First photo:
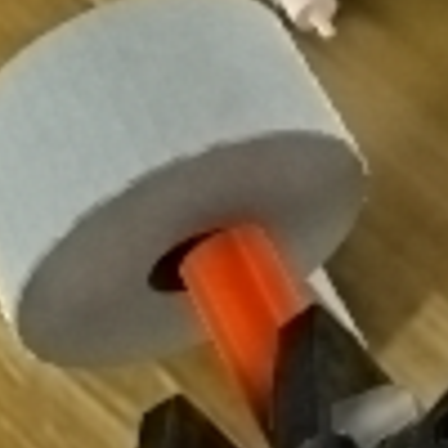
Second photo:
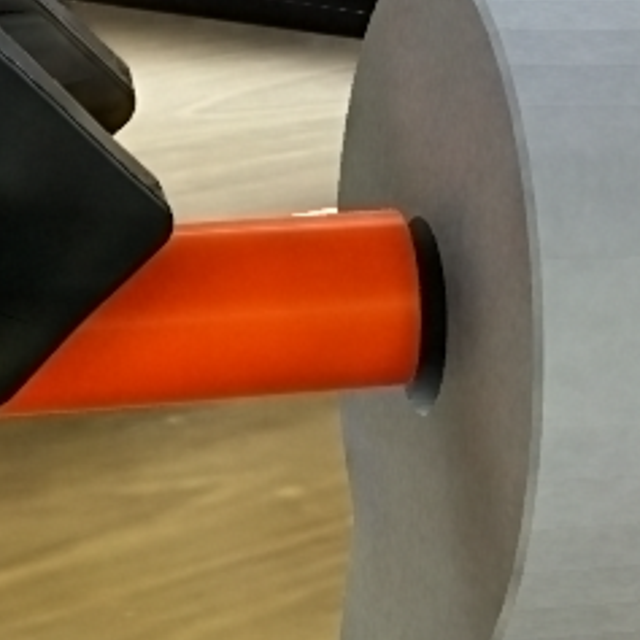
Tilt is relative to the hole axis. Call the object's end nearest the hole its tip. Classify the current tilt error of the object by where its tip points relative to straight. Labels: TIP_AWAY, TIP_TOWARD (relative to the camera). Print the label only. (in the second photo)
TIP_TOWARD
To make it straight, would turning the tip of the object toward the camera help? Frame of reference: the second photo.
No
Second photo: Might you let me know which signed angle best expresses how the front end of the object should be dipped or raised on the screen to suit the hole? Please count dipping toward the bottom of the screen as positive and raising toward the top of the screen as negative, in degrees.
+2°
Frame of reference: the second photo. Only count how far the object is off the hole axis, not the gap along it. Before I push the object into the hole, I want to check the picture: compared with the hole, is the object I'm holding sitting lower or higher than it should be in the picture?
higher
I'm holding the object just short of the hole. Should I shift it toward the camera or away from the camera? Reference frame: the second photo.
I should shift it away from the camera.
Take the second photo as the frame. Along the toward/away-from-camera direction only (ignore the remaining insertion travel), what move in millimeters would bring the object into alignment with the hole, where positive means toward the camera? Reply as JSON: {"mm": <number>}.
{"mm": -7.8}
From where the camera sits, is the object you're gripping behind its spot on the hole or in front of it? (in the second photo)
In front
